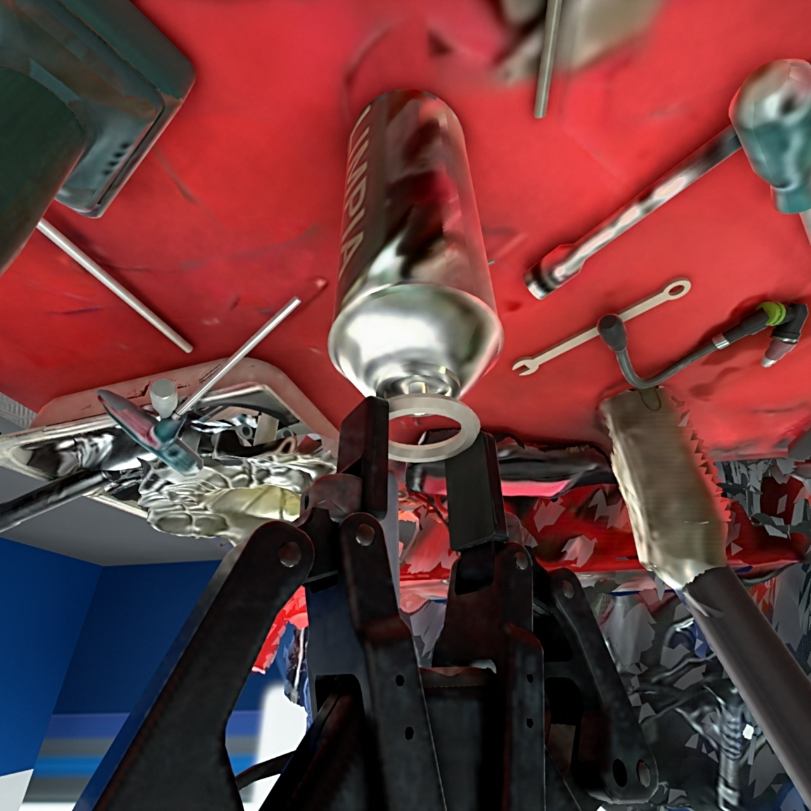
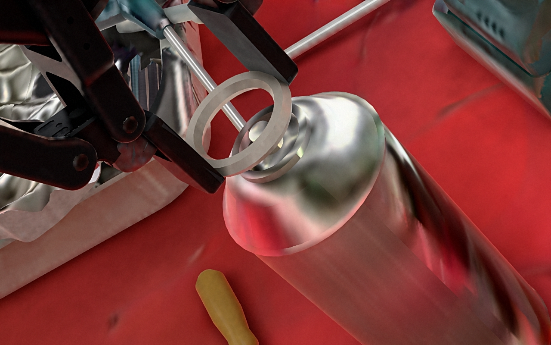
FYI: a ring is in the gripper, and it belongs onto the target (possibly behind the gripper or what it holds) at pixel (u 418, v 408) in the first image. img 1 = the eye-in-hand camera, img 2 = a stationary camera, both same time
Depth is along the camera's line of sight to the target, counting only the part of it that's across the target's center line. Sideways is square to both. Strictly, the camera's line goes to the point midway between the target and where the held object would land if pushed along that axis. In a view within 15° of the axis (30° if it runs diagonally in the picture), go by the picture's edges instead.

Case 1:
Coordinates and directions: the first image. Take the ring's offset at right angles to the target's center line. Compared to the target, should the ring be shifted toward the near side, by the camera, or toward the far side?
Toward the near side, 3.9 mm.

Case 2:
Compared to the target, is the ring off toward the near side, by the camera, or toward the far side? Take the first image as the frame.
Toward the far side, 3.9 mm.

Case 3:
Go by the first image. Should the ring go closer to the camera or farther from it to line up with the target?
Closer
